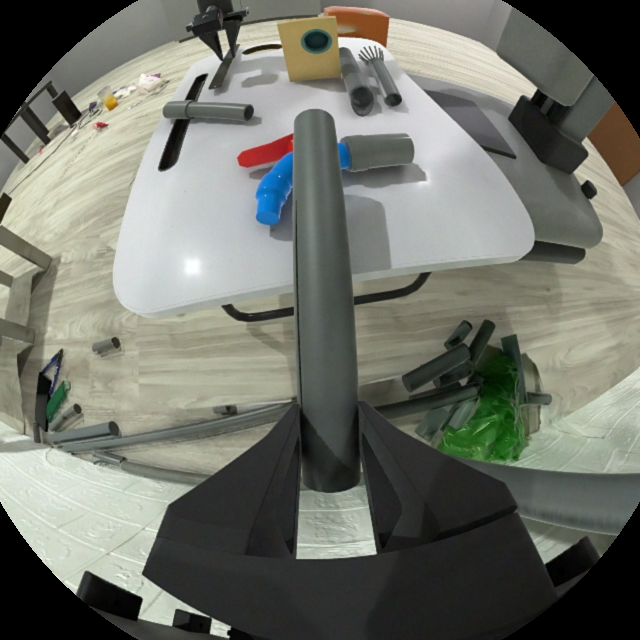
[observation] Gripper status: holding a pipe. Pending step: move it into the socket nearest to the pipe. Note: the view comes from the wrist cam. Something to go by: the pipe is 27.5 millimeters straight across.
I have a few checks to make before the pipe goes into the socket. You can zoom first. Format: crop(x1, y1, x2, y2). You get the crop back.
crop(140, 0, 450, 310)
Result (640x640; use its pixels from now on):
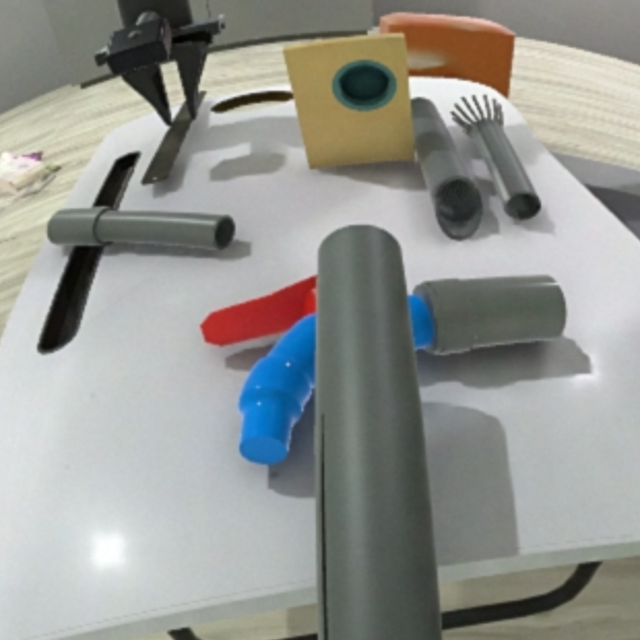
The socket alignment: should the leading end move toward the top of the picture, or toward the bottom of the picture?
up
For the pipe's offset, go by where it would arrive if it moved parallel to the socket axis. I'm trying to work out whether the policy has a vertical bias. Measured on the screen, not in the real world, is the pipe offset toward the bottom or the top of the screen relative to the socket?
Bottom
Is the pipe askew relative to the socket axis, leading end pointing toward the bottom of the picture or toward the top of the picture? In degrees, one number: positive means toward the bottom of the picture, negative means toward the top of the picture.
-5
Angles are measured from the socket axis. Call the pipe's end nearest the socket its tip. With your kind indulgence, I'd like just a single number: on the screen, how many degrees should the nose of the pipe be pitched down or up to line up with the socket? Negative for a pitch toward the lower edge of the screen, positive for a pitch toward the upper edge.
-5°
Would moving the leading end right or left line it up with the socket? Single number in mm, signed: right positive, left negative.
4.5
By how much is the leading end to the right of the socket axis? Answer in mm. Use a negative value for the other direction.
-4.5
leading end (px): (359, 255)
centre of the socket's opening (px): (364, 85)
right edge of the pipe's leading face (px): (401, 255)
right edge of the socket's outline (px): (390, 85)
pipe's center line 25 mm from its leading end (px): (362, 302)
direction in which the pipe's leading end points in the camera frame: [-0.04, -0.99, 0.15]
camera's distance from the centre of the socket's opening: 38.9 cm
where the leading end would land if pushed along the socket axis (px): (357, 98)
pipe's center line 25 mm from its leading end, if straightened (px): (360, 296)
